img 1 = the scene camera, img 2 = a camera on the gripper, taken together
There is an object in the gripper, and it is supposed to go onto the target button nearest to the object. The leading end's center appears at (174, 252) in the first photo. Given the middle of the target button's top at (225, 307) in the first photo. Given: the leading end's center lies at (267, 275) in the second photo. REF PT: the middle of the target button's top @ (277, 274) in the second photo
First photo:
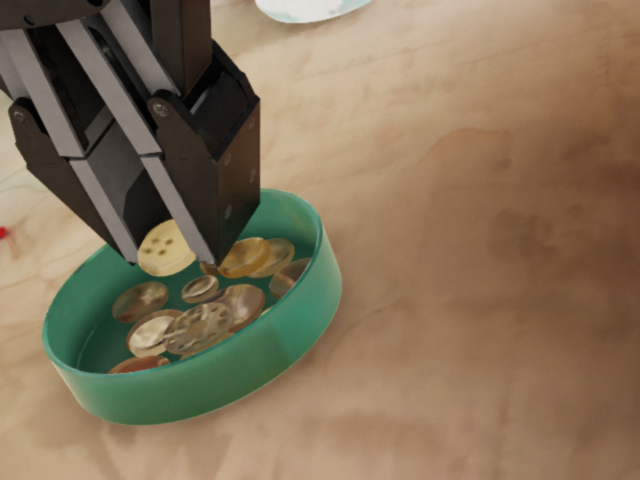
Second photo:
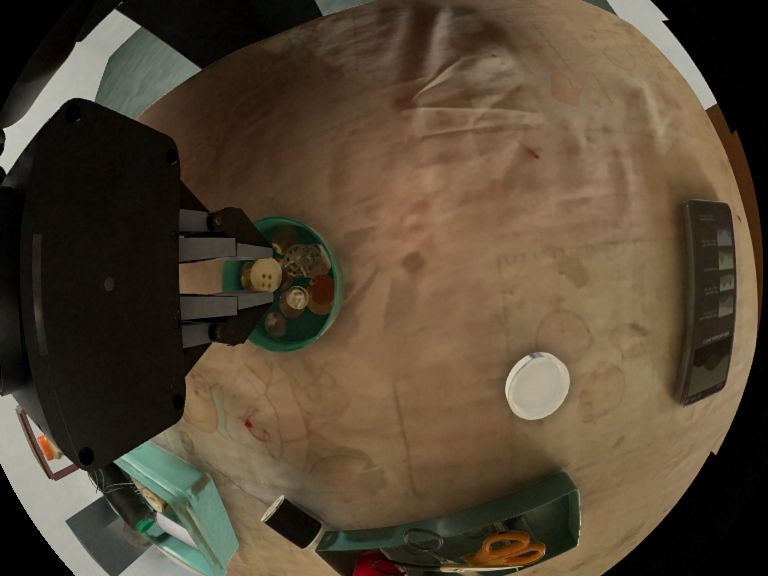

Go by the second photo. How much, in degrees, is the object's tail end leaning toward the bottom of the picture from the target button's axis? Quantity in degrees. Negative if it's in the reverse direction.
-1
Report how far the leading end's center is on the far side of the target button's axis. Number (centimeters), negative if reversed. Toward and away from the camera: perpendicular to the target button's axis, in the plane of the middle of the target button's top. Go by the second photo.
-0.91
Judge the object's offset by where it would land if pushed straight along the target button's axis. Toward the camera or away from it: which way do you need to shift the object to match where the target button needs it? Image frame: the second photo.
Away
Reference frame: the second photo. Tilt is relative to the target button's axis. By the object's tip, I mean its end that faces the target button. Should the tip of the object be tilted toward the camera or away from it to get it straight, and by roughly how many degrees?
Toward the camera, 12°
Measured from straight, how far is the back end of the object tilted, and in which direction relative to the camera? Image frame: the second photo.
12°, toward the camera
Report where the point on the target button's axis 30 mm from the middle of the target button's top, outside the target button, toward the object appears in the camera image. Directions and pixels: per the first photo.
(184, 223)
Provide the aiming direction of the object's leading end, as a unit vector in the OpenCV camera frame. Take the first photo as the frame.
[0.42, 0.64, 0.64]
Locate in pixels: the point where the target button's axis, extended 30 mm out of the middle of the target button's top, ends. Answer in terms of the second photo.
(251, 276)
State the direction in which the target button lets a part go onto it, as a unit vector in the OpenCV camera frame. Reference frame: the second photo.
[0.16, -0.07, 0.98]
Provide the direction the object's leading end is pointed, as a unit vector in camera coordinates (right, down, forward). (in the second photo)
[-0.05, -0.05, 1.00]
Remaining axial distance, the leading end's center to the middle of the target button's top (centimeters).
2.70 cm
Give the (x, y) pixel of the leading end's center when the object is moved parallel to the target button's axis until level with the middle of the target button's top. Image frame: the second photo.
(289, 273)
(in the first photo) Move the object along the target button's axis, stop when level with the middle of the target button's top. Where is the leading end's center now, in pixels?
(211, 328)
